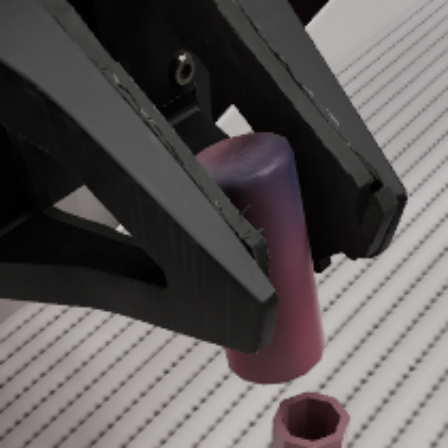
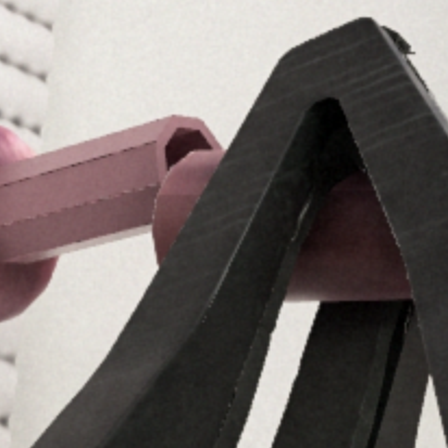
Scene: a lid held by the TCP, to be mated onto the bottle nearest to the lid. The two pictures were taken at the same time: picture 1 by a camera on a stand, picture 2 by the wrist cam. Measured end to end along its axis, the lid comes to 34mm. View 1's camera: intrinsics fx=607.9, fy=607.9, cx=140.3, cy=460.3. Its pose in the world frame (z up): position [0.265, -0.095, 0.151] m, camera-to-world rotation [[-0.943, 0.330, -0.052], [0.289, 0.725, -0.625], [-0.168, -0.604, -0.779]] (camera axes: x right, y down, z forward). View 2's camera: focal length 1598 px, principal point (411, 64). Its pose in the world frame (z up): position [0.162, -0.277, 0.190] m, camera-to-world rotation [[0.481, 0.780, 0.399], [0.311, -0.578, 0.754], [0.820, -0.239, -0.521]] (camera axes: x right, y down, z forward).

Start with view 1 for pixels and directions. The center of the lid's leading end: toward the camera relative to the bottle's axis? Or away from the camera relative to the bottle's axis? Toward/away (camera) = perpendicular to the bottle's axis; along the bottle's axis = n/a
away

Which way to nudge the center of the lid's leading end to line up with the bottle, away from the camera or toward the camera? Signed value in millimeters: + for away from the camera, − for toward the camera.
-9.0

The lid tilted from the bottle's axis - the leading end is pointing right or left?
right

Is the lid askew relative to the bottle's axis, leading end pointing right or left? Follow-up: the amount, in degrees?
right, 9°

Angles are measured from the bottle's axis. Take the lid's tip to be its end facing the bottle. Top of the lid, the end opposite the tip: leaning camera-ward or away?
Away

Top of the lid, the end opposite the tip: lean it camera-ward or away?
Camera-ward
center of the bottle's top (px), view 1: (310, 418)
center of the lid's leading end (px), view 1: (275, 354)
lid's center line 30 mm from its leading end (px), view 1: (239, 183)
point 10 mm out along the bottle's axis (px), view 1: (314, 375)
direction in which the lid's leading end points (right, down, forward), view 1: [0.32, 0.63, 0.71]
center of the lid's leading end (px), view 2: (198, 226)
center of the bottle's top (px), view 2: (192, 165)
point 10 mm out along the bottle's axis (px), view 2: (260, 147)
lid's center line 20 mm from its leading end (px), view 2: (352, 223)
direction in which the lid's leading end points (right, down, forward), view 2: [-0.84, 0.07, 0.54]
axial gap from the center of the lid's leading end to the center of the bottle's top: 5.9 mm
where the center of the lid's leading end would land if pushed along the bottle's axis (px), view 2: (157, 236)
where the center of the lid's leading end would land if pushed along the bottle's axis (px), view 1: (275, 379)

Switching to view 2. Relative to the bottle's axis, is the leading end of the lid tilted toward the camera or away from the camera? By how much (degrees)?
away, 2°

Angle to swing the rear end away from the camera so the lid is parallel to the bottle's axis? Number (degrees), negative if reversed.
2
